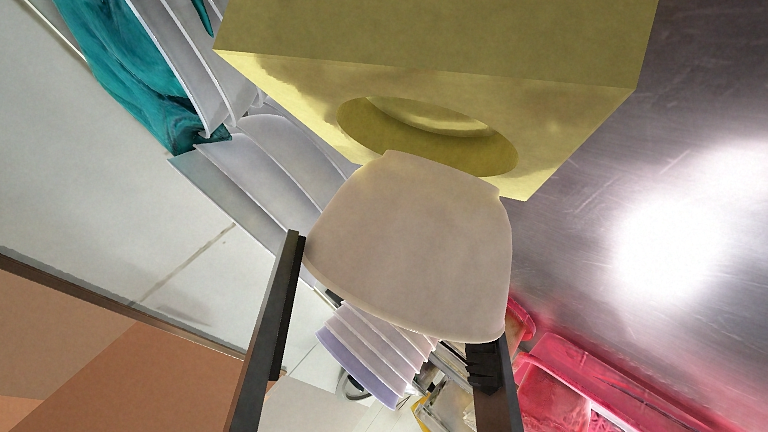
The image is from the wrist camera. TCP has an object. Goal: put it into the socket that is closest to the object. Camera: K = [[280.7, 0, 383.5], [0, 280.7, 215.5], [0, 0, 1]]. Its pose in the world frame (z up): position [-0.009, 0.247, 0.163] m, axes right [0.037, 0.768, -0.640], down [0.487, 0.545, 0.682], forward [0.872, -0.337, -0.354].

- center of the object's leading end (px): [441, 170]
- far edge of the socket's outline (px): [418, 168]
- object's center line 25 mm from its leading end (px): [420, 225]
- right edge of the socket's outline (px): [512, 169]
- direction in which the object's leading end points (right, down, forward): [0.34, -0.93, -0.12]
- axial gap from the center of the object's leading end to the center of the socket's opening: 9.6 mm
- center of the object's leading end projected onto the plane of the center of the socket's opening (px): [447, 149]
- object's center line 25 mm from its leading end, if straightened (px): [424, 226]

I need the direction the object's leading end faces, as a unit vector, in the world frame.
[-0.55, -0.20, -0.81]

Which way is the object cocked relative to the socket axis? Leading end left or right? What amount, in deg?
4° right

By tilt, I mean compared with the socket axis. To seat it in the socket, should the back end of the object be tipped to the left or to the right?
right

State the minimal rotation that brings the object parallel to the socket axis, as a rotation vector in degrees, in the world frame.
[-5, -8, 5]

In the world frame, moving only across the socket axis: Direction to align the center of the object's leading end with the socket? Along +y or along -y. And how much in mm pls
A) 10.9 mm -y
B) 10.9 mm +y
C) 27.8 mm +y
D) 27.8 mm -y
A

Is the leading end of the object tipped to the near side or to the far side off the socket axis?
near side

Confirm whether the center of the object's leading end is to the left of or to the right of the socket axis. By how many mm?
10.8 mm right

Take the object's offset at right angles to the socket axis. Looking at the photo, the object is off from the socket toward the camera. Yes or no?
Yes

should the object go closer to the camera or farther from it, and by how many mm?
farther from the camera, 4.0 mm
